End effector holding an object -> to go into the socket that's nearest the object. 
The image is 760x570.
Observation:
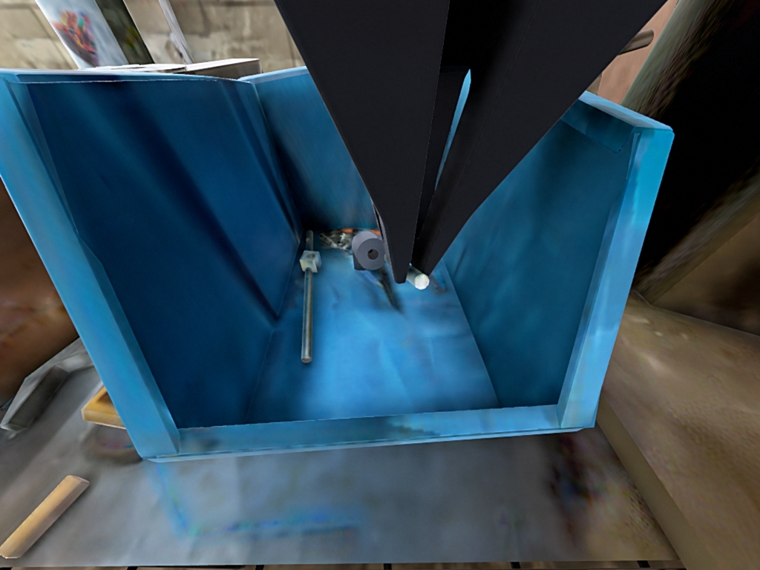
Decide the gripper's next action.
Swing the object's tail end 4° toward the bottom of the picture, pivoting on its leading end. Move the object 4.6 mm to the left and 2.7 mm toward the bottom of the picture. Then guide it straight in.
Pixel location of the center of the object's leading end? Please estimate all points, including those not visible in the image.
[388, 257]
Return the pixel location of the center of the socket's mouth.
[373, 254]
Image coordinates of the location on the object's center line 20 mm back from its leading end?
[399, 265]
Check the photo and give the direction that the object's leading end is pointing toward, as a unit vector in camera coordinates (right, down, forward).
[-0.19, -0.27, 0.94]
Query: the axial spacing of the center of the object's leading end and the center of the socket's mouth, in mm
18.8
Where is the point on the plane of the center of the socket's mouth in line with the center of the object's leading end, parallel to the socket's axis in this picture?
[381, 249]
